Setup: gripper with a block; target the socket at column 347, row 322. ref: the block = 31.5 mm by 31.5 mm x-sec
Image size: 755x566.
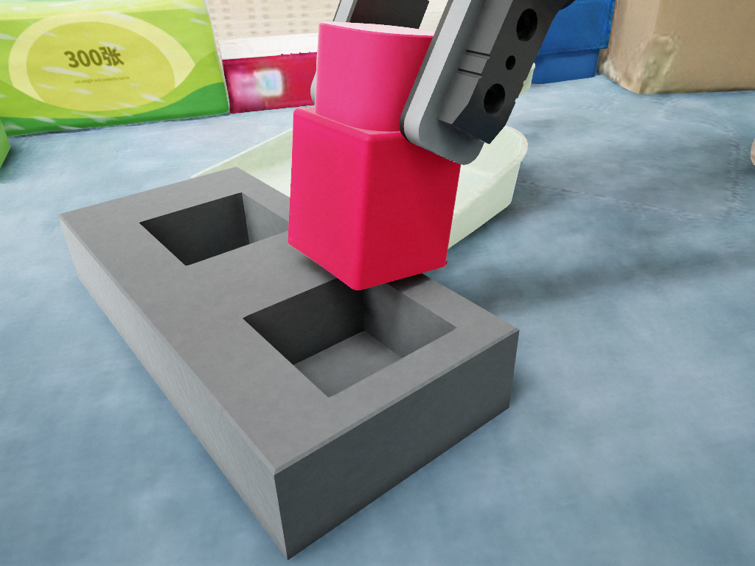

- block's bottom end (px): (366, 255)
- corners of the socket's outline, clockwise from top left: (241, 317), (361, 267), (457, 327), (328, 398)
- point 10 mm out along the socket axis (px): (345, 288)
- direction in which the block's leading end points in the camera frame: [-0.09, 0.89, 0.44]
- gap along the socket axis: 0.4 cm
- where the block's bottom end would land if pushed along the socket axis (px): (367, 268)
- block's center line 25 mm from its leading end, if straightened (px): (363, 169)
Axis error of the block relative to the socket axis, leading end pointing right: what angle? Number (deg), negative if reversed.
-7
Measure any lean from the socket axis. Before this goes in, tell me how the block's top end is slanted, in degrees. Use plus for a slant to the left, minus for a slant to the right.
-7°
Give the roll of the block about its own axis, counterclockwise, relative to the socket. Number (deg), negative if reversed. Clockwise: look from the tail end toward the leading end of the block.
0
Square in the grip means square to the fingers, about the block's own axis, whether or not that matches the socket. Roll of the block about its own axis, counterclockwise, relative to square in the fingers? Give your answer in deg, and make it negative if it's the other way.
+1
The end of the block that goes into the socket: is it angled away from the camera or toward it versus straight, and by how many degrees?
Toward the camera, 5°
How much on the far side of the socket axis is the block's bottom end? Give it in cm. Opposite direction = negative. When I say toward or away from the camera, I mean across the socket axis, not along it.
+2.5
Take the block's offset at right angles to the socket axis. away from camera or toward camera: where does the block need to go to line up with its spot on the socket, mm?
toward camera, 25 mm
